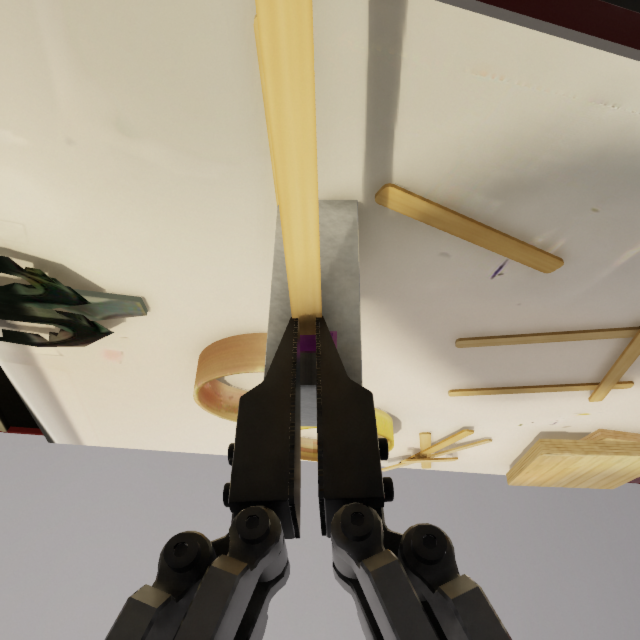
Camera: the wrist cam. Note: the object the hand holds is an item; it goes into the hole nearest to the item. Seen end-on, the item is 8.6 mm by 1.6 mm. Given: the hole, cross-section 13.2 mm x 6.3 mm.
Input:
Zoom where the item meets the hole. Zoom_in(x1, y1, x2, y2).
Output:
zoom_in(250, 260, 370, 380)
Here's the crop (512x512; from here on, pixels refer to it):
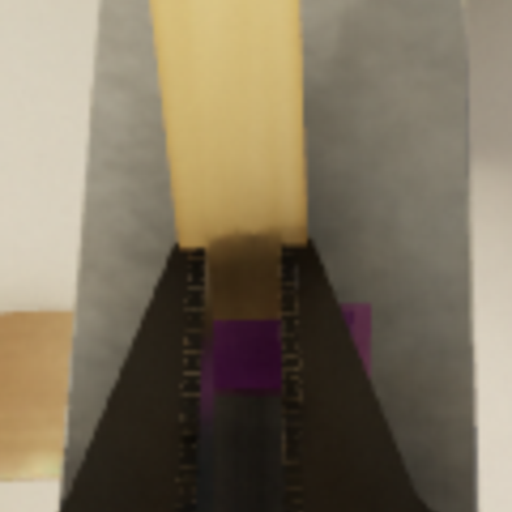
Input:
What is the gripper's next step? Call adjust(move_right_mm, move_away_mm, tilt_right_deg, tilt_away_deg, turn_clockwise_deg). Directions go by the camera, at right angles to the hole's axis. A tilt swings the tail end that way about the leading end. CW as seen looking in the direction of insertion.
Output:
adjust(0.7, -1.6, 0, -4, 2)
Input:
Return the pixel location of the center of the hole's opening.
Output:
(261, 348)
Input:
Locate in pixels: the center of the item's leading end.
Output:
(248, 310)
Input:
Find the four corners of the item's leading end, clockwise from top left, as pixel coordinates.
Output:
(191, 301), (304, 298), (305, 318), (191, 321)
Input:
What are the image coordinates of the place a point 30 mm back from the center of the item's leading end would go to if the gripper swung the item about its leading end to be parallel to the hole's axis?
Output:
(231, 65)
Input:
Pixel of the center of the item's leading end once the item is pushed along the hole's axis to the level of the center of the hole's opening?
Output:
(249, 329)
